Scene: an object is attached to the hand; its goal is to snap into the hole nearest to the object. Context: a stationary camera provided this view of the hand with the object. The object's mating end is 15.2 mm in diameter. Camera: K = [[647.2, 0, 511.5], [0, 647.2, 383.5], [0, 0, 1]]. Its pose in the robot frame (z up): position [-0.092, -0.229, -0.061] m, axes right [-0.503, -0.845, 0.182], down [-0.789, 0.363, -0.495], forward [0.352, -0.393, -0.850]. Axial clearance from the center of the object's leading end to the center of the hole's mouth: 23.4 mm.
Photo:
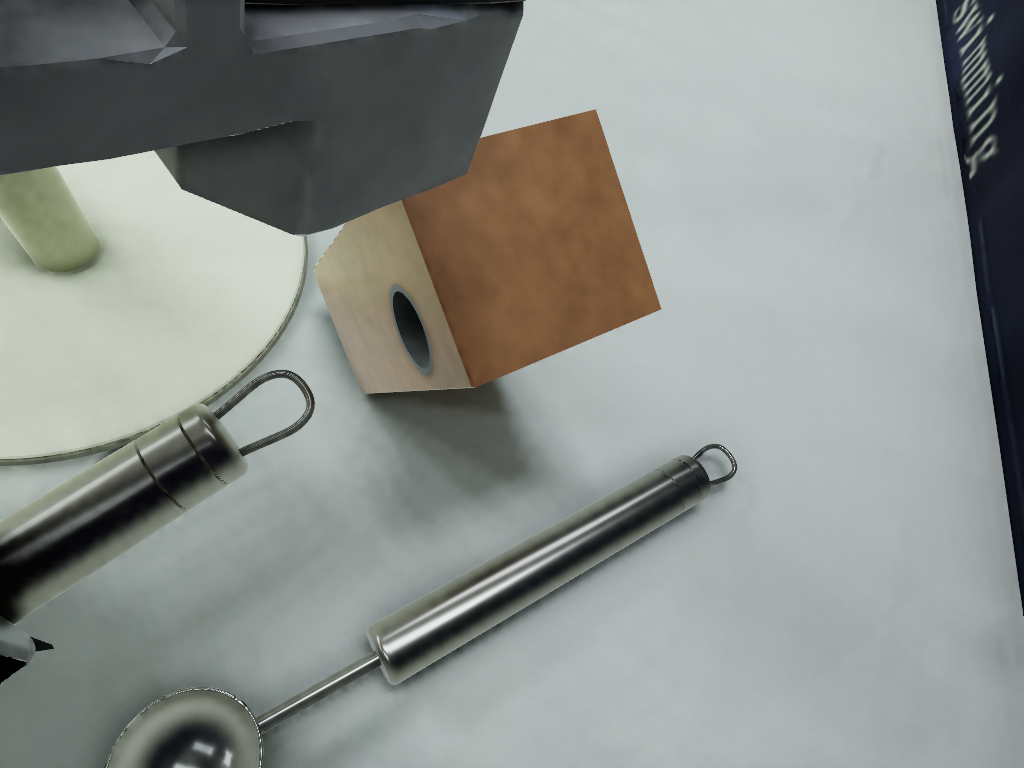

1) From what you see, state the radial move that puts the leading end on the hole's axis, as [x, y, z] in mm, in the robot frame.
[4.3, 0.0, -1.5]
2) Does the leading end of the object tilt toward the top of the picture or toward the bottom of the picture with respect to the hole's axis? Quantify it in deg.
Up, 12°
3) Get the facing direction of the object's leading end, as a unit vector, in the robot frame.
[0.14, -0.98, 0.17]
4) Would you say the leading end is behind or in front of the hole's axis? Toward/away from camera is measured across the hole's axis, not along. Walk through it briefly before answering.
Leading end at (307, 385), hole at (410, 330)
Gap along the axis ≈ 23.4 mm
Pushed straight in, it lands at (420, 342)
Its miss has a component of 4.9 px toward the viewer
Scale that way ≈ 1.44 px/mm
Offset = 4.9 / 1.44 = 3.4 mm
Answer: In front
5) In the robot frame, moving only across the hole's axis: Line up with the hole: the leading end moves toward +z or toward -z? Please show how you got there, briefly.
Move toward the bottom of the picture ≈ -3.0 mm, along [-0.87, 0.00, -0.50]
Move away from the viewer ≈ 3.4 mm, along [0.50, 0.00, -0.87]
z: -3.0 × -0.5 + 3.4 × -0.87 = -1.5 mm
Answer: -z
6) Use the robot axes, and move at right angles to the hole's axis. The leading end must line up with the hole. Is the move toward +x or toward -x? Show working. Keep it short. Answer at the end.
Move toward the bottom of the picture ≈ -3.0 mm, along [-0.87, 0.00, -0.50]
Move away from the viewer ≈ 3.4 mm, along [0.50, 0.00, -0.87]
x: -3.0 × -0.87 + 3.4 × 0.5 = 4.3 mm
Answer: +x
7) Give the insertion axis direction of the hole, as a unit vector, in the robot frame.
[0.00, -1.00, 0.00]
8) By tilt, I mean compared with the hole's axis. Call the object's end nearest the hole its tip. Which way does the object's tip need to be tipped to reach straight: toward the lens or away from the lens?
Away from the lens, by 4°.
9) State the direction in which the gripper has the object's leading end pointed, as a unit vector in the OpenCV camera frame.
[0.78, -0.55, 0.29]
